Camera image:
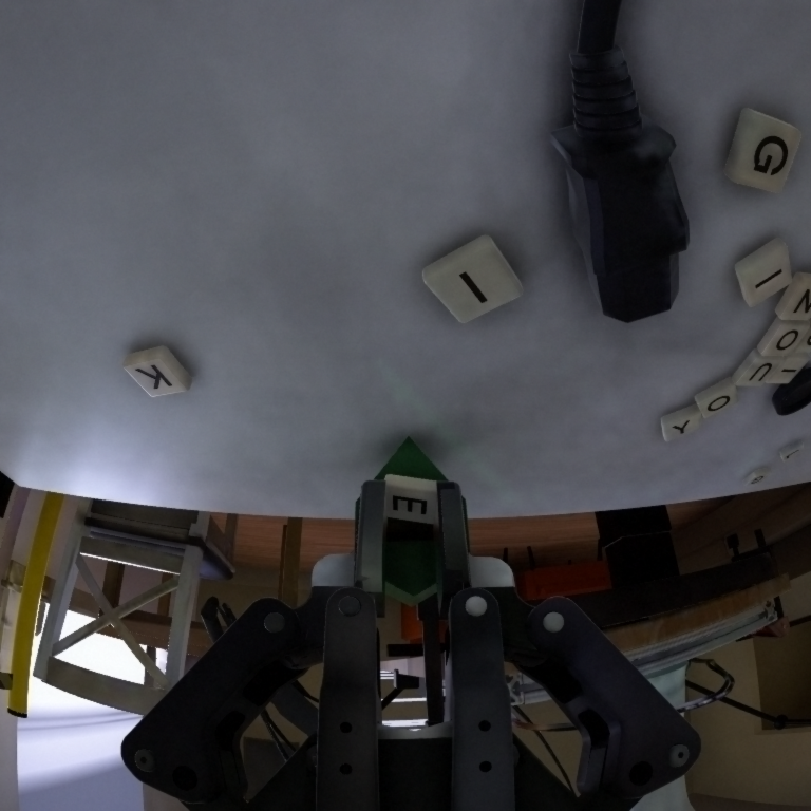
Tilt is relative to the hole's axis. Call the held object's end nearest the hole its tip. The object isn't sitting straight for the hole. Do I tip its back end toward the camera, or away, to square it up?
Toward

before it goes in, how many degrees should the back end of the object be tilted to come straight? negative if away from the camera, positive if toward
+14°

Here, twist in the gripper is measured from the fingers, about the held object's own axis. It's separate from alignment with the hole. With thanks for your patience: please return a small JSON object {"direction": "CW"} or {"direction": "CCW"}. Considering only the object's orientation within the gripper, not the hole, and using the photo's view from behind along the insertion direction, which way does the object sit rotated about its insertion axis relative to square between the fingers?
{"direction": "CW"}

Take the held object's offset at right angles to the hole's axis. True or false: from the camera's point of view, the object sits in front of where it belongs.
False

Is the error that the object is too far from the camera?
Yes

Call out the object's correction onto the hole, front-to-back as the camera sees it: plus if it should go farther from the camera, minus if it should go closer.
-4.4 mm

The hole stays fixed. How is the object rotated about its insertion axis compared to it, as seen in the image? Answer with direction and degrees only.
clockwise 12 degrees

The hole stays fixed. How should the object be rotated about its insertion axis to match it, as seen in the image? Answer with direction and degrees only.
counterclockwise 12 degrees

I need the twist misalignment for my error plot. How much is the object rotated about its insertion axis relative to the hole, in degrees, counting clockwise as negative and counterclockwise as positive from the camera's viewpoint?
-12°
